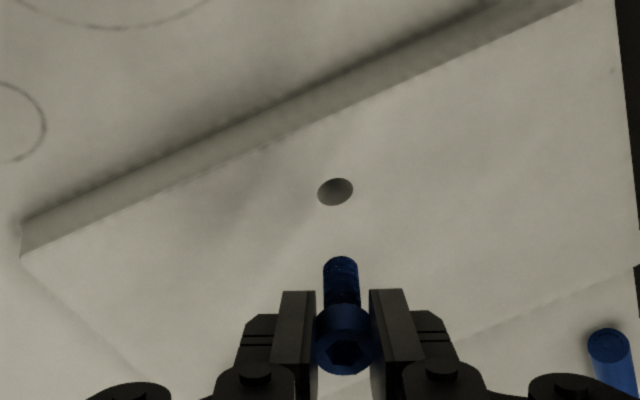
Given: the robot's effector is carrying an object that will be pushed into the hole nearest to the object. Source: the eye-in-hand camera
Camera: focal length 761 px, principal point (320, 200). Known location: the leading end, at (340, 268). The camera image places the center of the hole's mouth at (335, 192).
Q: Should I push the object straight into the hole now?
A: Not yet. Swing the object's tail end 9° right and 15° away from the camera, pivoting on its leading end. Move the object 4.7 mm right and 4.1 mm toward the camera. Then push it straight in.

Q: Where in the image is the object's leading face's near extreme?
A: (336, 254)

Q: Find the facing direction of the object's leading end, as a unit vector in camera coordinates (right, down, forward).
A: [0.00, -0.51, 0.86]

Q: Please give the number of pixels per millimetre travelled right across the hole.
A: 4.0

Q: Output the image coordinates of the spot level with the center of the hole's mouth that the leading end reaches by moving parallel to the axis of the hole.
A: (321, 209)

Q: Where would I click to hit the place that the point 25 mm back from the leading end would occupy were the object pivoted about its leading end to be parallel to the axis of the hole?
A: (368, 355)
